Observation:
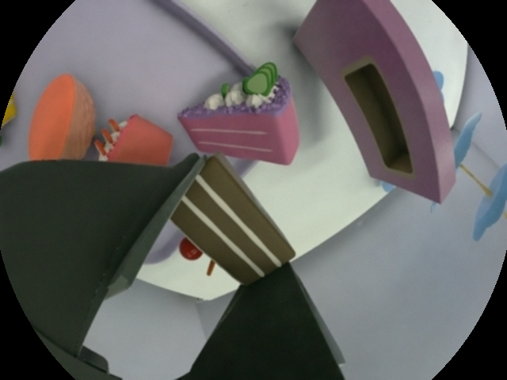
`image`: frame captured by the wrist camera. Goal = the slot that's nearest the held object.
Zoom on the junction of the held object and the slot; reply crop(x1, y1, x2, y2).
crop(150, 0, 460, 310)
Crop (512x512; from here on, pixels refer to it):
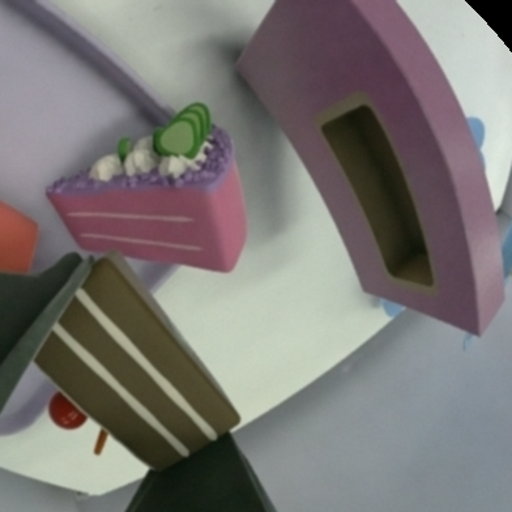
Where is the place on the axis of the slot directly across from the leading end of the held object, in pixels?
(187, 345)
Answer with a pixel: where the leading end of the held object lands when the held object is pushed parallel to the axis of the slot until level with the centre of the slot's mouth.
(377, 196)
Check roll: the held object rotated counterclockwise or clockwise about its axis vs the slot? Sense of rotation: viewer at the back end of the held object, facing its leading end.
Clockwise
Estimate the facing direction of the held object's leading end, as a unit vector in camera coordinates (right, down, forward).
[0.81, -0.59, -0.07]
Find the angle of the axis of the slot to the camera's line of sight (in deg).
48.6°
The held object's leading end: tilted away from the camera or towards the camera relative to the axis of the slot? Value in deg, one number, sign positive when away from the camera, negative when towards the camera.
0.9
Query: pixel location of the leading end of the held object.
(181, 336)
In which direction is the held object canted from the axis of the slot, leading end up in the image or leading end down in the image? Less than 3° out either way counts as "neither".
neither
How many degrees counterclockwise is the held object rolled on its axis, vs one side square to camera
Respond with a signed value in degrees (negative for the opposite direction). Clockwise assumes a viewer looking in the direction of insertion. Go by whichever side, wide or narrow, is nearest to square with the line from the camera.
-23.0
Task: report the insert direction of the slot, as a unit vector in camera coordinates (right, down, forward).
[0.82, -0.57, -0.08]
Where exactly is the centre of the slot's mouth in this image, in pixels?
(384, 202)
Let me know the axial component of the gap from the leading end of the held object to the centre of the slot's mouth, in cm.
8.47 cm
